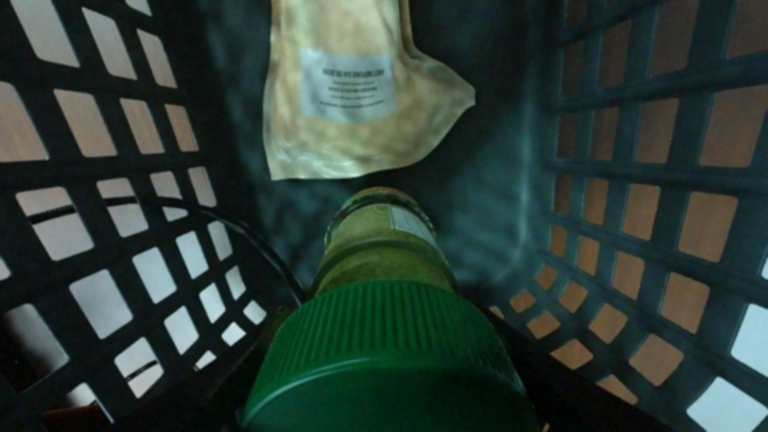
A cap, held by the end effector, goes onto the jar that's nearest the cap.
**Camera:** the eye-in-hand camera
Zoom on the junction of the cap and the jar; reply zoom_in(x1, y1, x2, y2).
zoom_in(200, 82, 550, 432)
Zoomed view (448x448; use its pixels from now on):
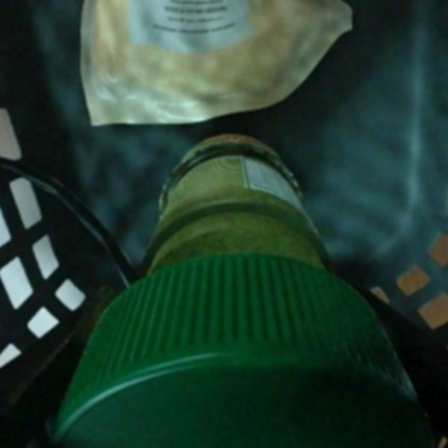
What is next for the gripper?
Swing the cap's tail end 6 degrees toward the viewer, pivoting on its leading end. Move the cap 4.5 mm away from the viewer. Then push it straight on.
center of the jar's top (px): (237, 318)
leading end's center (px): (238, 369)
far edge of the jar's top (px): (239, 393)
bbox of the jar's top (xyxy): [137, 228, 337, 392]
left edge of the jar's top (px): (137, 321)
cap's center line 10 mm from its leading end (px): (239, 419)
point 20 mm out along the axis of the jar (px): (239, 381)
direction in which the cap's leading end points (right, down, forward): [-0.02, -0.39, 0.92]
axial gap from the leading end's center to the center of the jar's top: 20.7 mm
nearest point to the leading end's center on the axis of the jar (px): (239, 384)
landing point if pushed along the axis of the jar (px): (236, 305)
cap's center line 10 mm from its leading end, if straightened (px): (239, 415)
